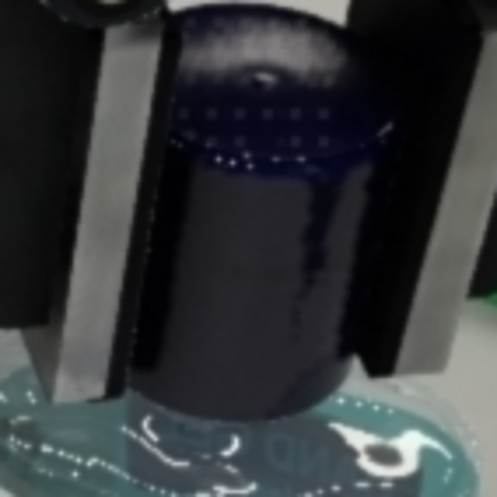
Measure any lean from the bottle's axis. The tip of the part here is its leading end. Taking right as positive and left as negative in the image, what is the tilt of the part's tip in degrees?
-5°
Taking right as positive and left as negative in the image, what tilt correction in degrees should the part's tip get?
5°
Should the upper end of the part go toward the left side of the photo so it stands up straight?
Yes
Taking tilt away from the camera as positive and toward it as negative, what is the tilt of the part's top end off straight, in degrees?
-3°
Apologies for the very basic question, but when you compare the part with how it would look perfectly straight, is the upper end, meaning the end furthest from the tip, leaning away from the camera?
No
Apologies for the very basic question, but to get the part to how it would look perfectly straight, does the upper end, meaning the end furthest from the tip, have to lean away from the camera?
Yes
